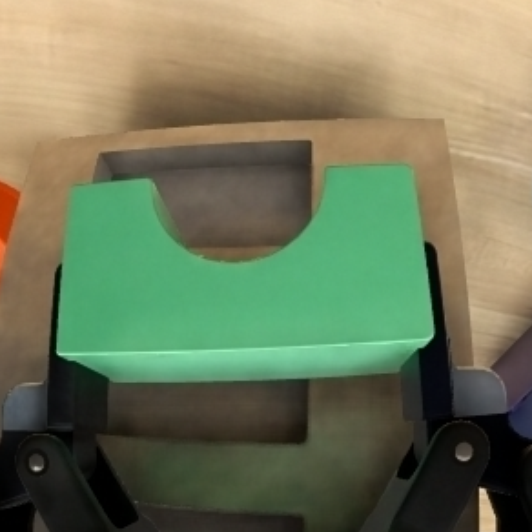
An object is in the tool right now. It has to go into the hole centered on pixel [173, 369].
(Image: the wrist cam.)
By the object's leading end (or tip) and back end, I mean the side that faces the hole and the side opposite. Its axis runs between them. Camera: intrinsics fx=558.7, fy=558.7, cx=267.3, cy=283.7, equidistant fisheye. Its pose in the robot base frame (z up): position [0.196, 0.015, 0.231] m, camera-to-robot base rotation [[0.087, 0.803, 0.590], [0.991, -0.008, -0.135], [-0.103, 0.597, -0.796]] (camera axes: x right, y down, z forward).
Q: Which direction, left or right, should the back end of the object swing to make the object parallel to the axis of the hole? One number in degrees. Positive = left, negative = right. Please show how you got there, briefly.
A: Leading end at (253, 307)
30 mm back along its center line: (239, 268)
If it were straight, that would be at (232, 255)
The difference has a component of 7.1 px right
At about 4.68 px/mm, that's 7.1 / 4.68 = 1.5 mm
Its back end leans asin(1.5 / 30) = 3° that way, so its leading end points left
=> 3

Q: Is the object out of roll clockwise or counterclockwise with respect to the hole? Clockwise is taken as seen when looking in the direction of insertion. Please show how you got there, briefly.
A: Across its leading end, its midline runs from (116, 313) to (396, 300)
Matched to the hole, that would run from (117, 304) to (397, 309)
So it's rolled about 4° counterclockwise
=> Counterclockwise

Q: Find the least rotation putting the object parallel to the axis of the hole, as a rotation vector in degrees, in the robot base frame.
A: [2, -6, 3]

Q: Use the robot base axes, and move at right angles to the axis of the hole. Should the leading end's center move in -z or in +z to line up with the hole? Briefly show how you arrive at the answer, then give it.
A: Move right ≈ -25.0 mm, along [-0.02, 1.00, -0.04]
Move down in the image ≈ 12.3 mm, along [0.49, 0.05, 0.87]
z: -25.0 × -0.04 + 12.3 × 0.87 = 11.7 mm
=> +z

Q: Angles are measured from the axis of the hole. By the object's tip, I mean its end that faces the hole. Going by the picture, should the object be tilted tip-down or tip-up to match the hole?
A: tip-down

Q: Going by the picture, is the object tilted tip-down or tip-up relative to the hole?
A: tip-up

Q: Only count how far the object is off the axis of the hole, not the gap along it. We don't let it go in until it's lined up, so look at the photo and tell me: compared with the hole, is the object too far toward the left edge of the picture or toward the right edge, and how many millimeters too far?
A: Toward the right edge, 25.0 mm

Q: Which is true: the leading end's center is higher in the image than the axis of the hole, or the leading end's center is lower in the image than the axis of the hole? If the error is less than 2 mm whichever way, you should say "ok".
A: Higher

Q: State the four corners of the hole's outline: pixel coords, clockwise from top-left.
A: (65, 302), (310, 302), (307, 445), (45, 429)

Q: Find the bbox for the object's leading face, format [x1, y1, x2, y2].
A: [114, 232, 403, 384]

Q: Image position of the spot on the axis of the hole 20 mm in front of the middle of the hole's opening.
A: (150, 347)

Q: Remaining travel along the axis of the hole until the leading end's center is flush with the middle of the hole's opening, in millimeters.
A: 13.6 mm

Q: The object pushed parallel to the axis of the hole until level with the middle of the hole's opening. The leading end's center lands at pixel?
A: (260, 325)

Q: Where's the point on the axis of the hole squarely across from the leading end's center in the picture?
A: (158, 355)

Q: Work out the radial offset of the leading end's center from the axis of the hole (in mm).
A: 27.8
